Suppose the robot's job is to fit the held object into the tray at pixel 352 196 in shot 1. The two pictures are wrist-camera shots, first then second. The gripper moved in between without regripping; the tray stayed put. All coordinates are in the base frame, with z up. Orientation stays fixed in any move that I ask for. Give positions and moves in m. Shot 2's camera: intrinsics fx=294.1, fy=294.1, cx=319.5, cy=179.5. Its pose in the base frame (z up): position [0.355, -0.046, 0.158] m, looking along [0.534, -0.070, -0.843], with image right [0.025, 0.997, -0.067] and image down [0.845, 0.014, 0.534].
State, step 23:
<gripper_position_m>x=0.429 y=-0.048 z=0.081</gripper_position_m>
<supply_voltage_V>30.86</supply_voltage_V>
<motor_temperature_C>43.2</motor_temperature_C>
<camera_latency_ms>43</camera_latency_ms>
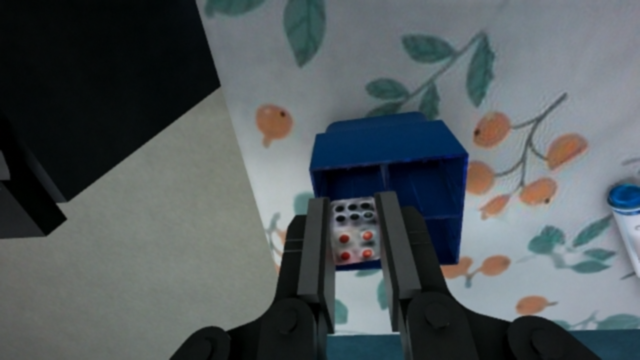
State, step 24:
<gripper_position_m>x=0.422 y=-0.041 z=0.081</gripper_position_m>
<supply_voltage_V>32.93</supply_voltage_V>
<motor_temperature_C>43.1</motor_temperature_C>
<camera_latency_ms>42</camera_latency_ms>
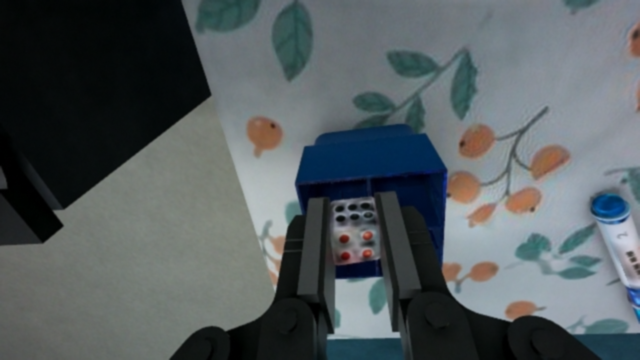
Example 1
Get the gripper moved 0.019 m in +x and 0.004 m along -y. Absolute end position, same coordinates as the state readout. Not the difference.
x=0.441 y=-0.045 z=0.081
